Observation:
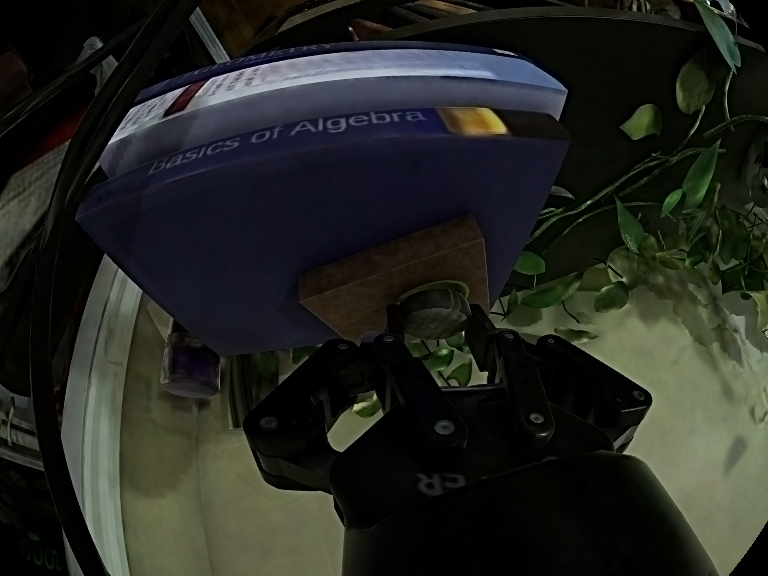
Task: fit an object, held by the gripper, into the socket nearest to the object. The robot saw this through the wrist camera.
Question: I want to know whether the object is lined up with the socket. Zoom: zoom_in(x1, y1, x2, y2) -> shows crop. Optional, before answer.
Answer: zoom_in(370, 220, 530, 380)
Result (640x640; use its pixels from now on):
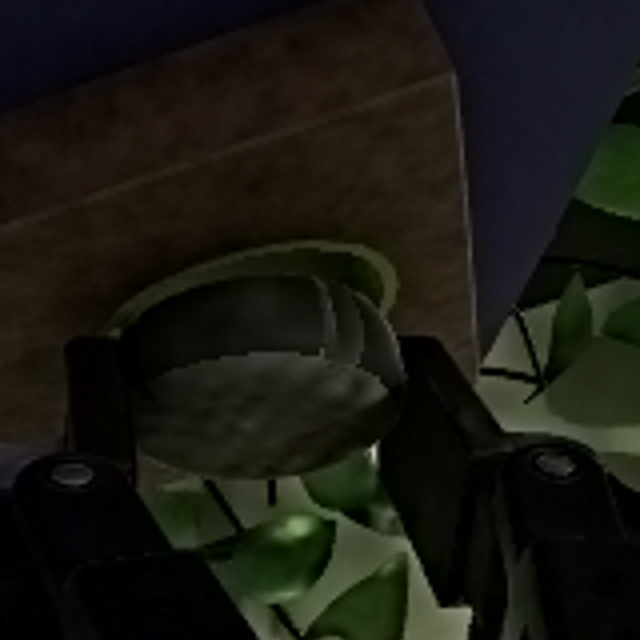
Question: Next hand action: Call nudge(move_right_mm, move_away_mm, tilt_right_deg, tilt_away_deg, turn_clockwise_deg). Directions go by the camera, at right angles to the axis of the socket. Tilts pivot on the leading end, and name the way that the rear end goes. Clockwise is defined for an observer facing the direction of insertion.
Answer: nudge(0.1, 4.4, 8, 7, 0)
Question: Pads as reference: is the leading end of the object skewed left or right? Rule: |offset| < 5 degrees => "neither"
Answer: neither
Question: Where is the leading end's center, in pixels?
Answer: [249, 336]
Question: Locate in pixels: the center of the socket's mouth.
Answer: [246, 326]
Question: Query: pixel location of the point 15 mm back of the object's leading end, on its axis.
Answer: [259, 428]
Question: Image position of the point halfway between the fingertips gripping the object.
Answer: [248, 394]
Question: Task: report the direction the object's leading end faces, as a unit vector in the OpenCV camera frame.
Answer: [0.00, -0.79, 0.62]
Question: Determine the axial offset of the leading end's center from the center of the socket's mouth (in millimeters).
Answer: 4.0 mm
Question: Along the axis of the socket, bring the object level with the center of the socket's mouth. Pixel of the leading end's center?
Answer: [242, 312]
